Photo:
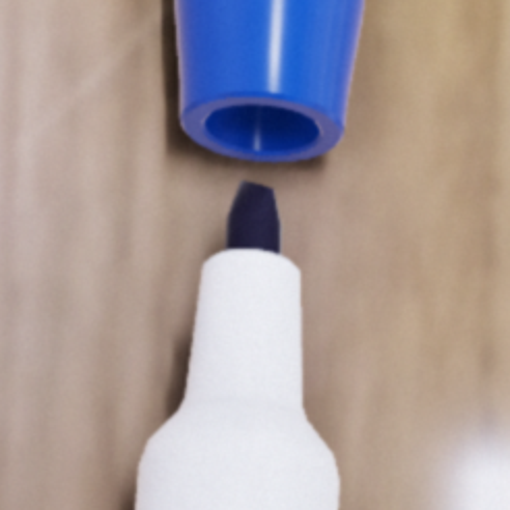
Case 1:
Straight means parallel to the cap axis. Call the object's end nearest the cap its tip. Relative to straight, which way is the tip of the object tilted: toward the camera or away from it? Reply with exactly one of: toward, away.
away
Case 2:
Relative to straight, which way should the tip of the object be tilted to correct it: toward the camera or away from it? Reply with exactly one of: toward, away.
toward
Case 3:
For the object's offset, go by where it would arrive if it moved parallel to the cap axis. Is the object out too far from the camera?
No
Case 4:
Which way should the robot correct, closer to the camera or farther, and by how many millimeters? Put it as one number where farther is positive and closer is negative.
+5.8 mm
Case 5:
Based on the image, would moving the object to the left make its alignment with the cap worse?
Yes
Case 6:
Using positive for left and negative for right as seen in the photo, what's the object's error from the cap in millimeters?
+0.8 mm
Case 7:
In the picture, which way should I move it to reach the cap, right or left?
right
